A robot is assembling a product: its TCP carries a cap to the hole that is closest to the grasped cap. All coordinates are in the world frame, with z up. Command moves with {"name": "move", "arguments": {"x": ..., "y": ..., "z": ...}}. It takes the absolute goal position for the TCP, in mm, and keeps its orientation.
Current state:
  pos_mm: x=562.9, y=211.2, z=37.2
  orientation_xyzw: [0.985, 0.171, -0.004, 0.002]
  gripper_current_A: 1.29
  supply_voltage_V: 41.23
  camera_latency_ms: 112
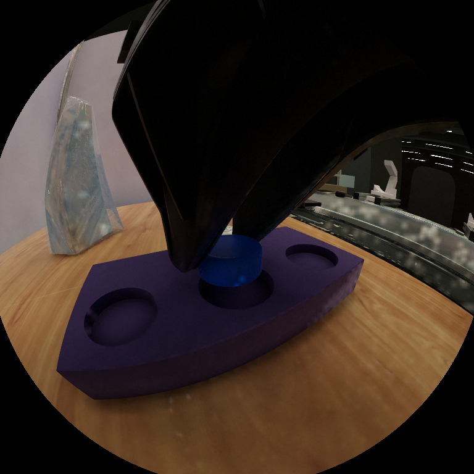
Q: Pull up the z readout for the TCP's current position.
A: 37.2
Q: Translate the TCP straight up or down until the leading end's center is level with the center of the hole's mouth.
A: {"name": "move", "arguments": {"x": 562.9, "y": 211.2, "z": 31.3}}
